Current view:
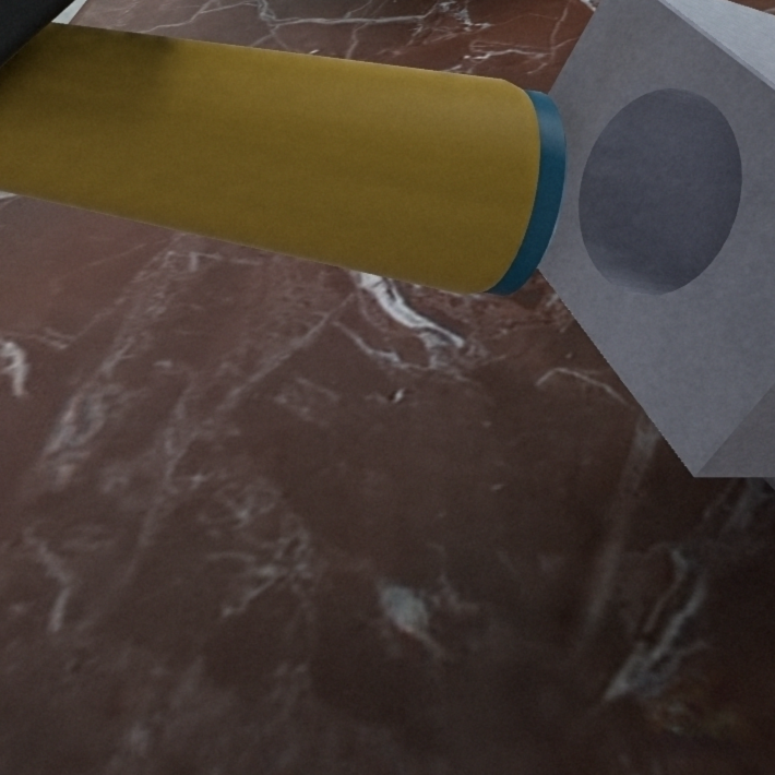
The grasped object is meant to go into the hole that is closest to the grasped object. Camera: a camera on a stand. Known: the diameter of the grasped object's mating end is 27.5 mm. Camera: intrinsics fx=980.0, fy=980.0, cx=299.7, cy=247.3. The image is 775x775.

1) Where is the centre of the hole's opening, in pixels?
(652, 192)

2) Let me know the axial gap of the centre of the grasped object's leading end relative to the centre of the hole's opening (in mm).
21.5 mm

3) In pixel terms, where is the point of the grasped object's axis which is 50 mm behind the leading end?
(132, 126)

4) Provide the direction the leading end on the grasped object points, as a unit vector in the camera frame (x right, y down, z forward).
[0.97, 0.15, 0.20]

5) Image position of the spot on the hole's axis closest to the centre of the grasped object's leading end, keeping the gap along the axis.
(530, 169)

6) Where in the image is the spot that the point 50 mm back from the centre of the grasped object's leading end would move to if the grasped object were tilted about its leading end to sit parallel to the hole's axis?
(150, 133)

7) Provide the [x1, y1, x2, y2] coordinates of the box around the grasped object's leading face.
[480, 93, 573, 296]

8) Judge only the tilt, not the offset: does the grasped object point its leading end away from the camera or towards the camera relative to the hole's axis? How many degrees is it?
Towards, 15 degrees

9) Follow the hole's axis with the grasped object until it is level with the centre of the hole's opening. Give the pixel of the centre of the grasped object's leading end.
(644, 215)

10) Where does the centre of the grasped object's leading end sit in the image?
(522, 195)

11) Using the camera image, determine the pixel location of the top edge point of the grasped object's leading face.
(543, 92)

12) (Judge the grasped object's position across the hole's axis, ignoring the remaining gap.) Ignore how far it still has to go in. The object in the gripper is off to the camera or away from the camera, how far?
Away from the camera, 0.6 mm.

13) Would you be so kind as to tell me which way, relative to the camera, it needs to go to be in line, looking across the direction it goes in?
Toward the camera
